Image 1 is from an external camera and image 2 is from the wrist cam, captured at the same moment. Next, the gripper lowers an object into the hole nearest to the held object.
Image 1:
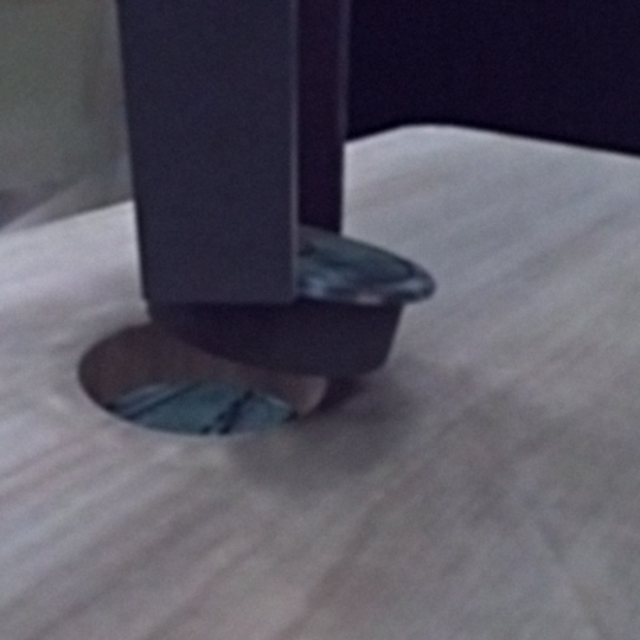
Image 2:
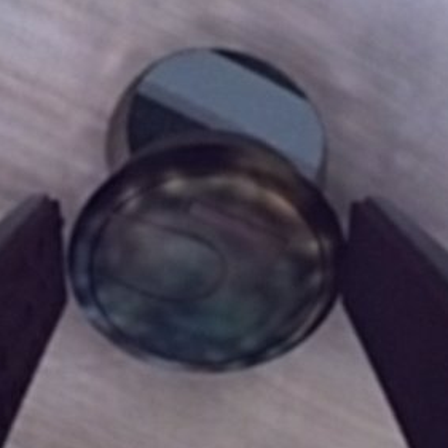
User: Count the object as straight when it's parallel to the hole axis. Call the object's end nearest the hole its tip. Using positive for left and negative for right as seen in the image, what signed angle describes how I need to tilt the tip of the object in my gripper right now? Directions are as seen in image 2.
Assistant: -11°
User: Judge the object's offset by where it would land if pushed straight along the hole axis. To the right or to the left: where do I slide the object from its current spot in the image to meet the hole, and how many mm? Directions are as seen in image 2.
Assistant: To the left, 4.0 mm
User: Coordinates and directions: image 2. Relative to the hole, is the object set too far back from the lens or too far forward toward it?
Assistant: Too far back from the lens, 10.4 mm.
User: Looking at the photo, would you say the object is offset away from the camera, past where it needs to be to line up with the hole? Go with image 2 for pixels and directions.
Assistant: Yes
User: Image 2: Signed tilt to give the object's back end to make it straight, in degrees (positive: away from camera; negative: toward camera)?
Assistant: -3°
